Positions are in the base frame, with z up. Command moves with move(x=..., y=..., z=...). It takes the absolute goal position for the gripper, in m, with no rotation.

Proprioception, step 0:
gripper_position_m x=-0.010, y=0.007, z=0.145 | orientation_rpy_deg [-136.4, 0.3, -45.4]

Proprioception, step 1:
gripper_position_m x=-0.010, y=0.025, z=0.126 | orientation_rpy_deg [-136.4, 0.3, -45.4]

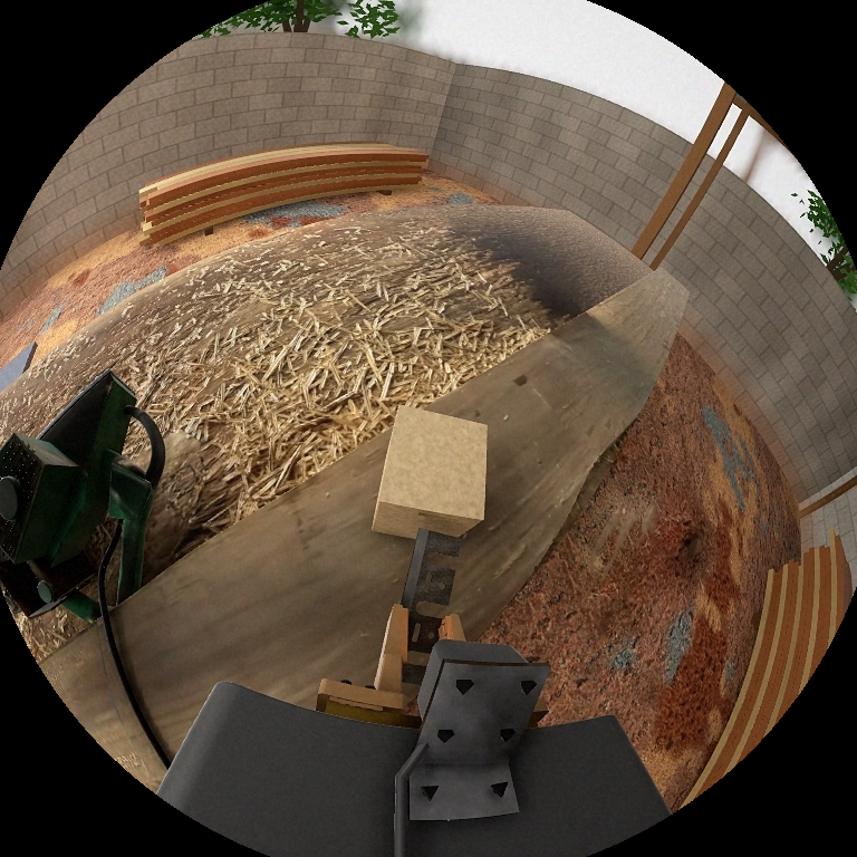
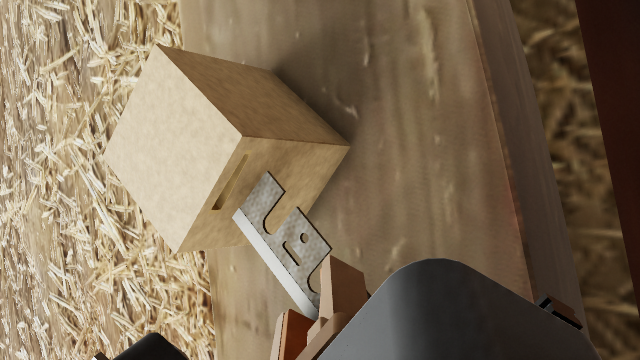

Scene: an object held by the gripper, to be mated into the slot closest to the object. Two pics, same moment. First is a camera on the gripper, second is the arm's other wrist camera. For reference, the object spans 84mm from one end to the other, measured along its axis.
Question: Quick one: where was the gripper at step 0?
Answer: x=-0.010, y=0.007, z=0.145
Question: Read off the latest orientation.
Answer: [-136.4, 0.3, -45.4]
